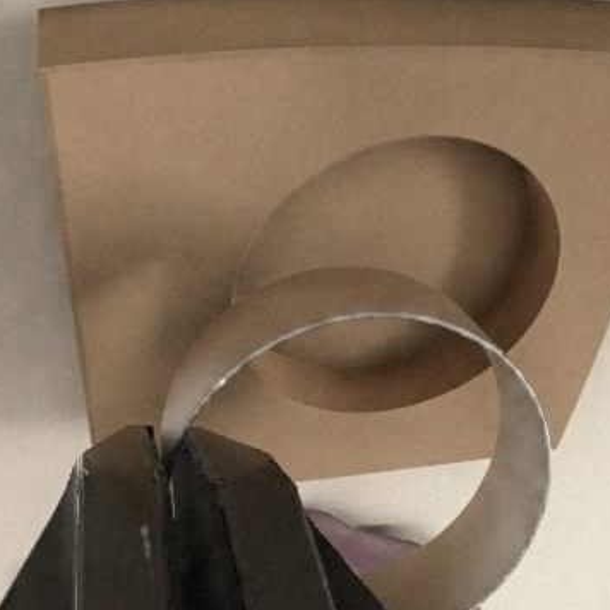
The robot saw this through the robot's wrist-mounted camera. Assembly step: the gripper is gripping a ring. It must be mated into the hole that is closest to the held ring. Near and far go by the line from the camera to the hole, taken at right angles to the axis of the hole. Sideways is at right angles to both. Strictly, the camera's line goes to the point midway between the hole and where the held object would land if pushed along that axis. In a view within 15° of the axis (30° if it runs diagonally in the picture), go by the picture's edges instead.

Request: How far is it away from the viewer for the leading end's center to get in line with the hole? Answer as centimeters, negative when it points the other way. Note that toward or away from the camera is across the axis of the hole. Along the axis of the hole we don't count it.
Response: -0.37

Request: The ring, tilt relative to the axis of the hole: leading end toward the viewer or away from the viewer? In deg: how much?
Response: away, 22°

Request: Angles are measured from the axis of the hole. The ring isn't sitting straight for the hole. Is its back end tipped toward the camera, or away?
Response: Toward
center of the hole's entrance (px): x=403, y=290
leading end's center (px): x=338, y=437
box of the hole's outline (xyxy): [231, 135, 560, 412]
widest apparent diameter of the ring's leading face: 348 px
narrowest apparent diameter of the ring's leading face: 307 px
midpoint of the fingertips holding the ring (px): x=160, y=441
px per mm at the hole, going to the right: 6.9
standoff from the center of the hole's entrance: 1.73 cm
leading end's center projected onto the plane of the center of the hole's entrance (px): x=309, y=349
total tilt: 22°
